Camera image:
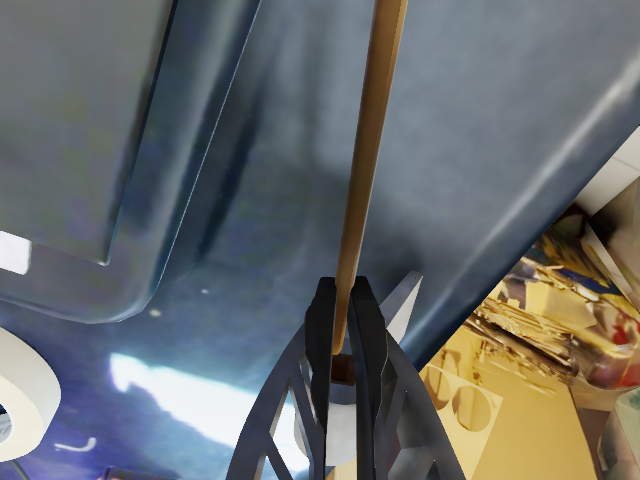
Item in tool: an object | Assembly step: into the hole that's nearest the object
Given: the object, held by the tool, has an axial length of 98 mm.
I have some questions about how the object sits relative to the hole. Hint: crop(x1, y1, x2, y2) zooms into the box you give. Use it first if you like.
crop(240, 230, 420, 410)
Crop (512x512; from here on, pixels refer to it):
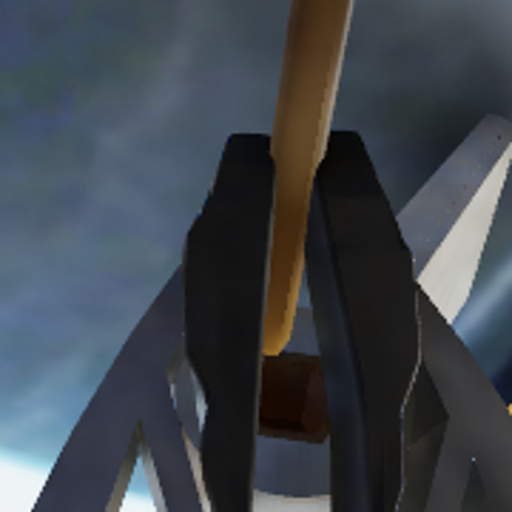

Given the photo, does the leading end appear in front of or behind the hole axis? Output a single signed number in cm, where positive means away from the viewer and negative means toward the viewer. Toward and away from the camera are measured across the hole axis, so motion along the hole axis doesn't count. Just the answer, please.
0.0

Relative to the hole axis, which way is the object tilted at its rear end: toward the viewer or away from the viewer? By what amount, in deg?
toward, 8°

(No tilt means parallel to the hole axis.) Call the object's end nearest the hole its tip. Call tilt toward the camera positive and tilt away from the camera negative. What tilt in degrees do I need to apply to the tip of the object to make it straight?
+8°

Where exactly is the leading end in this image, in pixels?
(266, 336)

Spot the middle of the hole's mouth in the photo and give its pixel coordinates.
(288, 394)

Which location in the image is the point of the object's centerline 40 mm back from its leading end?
(309, 77)

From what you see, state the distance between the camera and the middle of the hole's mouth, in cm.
14.7 cm

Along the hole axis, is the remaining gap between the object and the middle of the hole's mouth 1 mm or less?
no

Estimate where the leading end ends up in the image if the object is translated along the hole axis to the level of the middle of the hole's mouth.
(258, 384)
